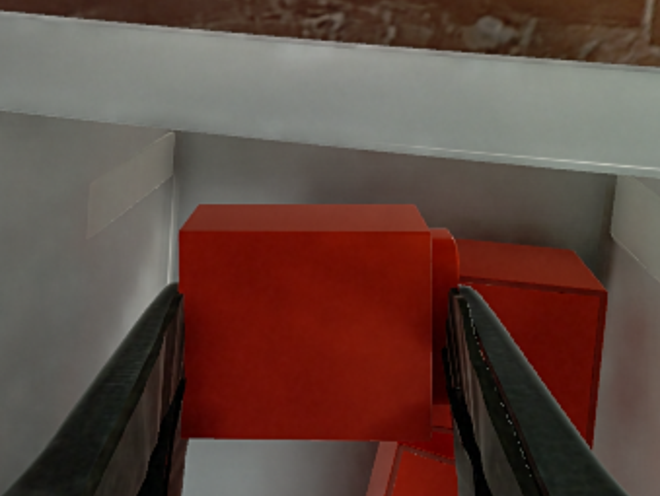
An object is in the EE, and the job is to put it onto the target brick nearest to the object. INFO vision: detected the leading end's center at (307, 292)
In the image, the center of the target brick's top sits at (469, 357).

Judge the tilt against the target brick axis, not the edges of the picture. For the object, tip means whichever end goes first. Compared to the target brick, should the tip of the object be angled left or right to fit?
Right.
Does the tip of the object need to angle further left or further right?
Further right
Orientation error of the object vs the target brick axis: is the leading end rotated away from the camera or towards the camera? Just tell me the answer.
away
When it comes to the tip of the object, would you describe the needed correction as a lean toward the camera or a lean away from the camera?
Toward
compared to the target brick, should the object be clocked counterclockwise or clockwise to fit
clockwise
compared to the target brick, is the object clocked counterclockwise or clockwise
counterclockwise
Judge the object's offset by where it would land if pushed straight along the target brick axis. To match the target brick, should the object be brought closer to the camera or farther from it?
Farther
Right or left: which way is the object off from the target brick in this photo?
It's off to the left.
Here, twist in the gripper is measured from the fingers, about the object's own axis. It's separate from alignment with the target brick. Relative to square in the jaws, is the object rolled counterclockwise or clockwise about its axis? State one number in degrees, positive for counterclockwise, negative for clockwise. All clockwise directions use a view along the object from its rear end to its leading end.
-0.7
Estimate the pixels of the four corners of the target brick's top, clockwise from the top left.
(347, 262), (610, 289), (593, 455), (337, 421)
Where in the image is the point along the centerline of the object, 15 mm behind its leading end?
(304, 334)
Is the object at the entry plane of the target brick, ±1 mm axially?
no
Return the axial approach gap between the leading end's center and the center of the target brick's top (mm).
10.3 mm
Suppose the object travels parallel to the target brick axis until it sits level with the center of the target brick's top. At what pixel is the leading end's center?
(313, 267)
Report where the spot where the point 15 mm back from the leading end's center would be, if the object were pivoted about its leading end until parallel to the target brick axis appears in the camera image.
(296, 339)
